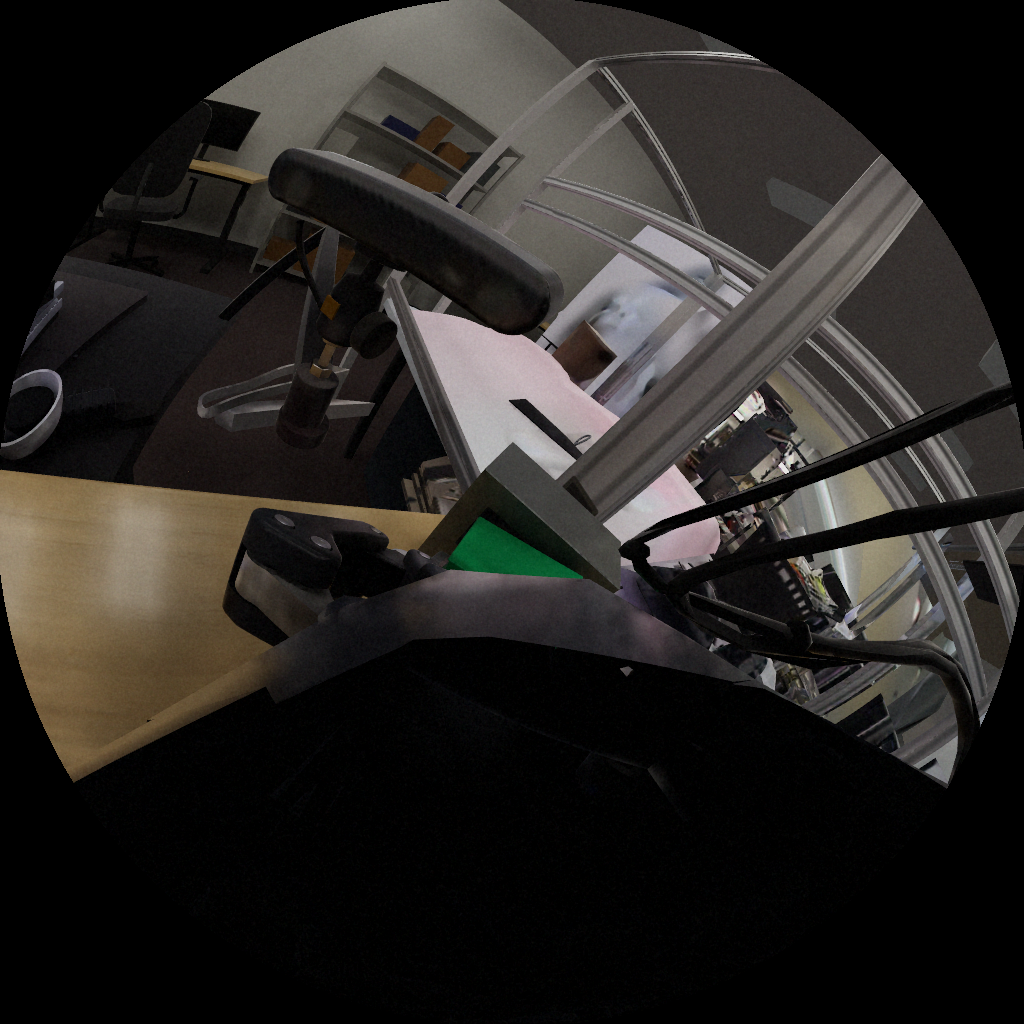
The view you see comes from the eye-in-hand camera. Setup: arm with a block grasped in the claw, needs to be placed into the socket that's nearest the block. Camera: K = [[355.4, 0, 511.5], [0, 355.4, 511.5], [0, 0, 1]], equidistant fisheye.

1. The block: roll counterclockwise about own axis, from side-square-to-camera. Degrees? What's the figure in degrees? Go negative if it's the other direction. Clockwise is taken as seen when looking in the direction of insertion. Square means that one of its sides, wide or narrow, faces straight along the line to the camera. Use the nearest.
-8
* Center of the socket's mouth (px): x=515, y=564
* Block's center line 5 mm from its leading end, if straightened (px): x=516, y=570
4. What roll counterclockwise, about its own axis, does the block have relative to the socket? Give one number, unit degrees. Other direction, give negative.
12
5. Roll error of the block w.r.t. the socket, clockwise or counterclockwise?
Counterclockwise
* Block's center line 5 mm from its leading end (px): x=516, y=571
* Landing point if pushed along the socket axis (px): x=520, y=563
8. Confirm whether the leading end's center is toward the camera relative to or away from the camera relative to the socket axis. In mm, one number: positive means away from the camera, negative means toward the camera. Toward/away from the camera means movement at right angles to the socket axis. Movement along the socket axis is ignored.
-2.2
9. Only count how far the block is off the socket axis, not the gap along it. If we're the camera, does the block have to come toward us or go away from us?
away from us
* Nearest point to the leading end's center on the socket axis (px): x=514, y=566
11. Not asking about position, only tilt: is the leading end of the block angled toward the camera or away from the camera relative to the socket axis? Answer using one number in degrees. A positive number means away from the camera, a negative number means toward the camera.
-4
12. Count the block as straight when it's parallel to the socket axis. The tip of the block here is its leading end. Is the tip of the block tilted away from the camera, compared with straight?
No
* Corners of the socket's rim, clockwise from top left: x=488, y=506, x=578, y=585, x=538, y=613, x=454, y=542
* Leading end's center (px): x=519, y=565
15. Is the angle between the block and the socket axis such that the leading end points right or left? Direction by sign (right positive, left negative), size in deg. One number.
0
